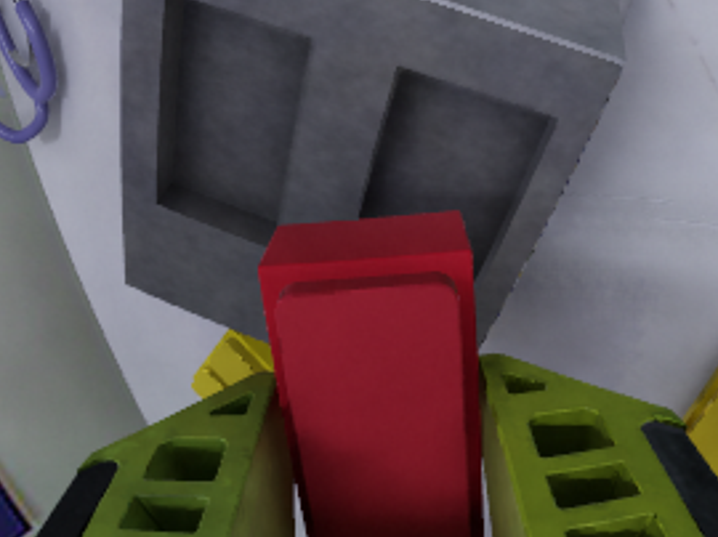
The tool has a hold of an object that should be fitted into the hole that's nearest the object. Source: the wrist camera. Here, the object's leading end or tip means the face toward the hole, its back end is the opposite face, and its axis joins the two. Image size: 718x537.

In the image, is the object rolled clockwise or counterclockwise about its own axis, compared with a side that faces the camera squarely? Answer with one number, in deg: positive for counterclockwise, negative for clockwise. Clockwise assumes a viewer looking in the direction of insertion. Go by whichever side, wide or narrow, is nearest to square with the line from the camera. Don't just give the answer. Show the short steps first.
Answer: Across its leading end, its midline runs from x=300, y=381 to x=470, y=369
Square to the camera, that would run from x=299, y=373 to x=469, y=377
So it's rolled about 6° counterclockwise
Answer: 6
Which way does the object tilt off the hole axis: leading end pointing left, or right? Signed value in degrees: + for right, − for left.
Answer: -8
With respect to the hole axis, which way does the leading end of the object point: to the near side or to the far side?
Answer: far side
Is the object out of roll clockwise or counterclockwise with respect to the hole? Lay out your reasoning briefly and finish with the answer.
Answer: Across its leading end, its midline runs from x=300, y=381 to x=470, y=369
Matched to the hole, that would run from x=302, y=355 to x=465, y=395
So it's rolled about 21° counterclockwise
Answer: counterclockwise
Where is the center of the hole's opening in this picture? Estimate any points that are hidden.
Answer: x=435, y=207
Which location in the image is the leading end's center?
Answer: x=384, y=376
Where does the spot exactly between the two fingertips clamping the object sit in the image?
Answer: x=381, y=370
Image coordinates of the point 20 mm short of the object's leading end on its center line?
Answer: x=383, y=439
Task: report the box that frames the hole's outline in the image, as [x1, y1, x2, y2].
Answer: [338, 65, 559, 316]
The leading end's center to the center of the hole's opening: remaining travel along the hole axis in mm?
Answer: 50.9 mm
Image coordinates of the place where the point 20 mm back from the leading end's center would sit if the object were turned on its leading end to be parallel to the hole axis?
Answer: x=355, y=465
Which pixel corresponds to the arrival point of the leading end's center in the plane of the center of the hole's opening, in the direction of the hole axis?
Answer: x=436, y=207
